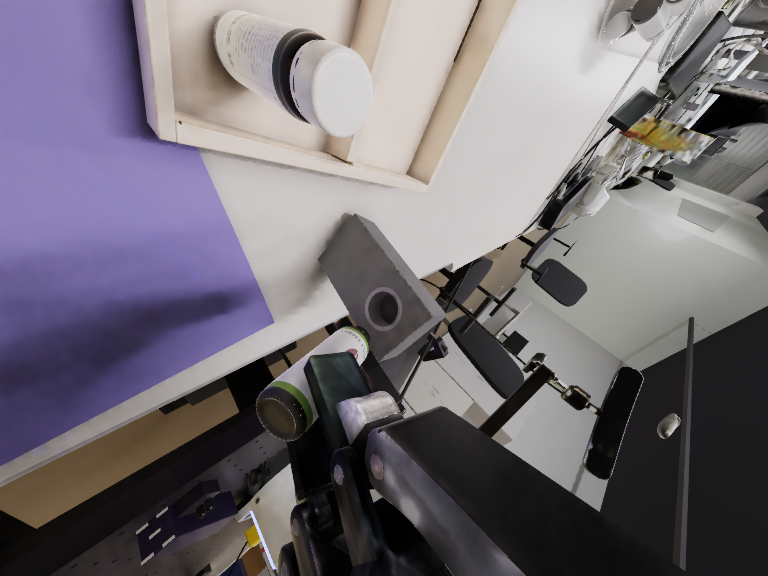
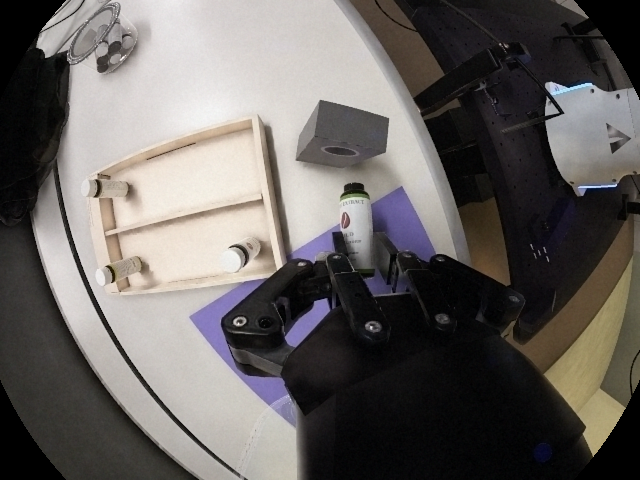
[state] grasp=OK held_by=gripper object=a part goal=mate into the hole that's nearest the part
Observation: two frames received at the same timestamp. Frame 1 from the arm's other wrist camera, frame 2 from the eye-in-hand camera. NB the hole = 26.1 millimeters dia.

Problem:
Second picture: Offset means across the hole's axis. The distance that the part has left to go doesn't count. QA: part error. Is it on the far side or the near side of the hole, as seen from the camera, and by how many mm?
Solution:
Near side, 10.3 mm
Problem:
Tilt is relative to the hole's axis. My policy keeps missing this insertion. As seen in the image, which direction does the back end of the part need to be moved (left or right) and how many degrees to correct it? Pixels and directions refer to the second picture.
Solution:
Left, 10 degrees
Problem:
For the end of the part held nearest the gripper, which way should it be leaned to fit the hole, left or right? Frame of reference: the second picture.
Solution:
left
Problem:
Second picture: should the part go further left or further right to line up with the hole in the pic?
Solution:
further left
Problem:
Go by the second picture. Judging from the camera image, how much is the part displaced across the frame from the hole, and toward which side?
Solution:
14.6 mm toward the right
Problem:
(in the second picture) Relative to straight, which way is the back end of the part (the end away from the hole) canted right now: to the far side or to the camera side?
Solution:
Camera side
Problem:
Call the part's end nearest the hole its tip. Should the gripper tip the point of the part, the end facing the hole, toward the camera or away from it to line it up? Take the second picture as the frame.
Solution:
Toward the camera
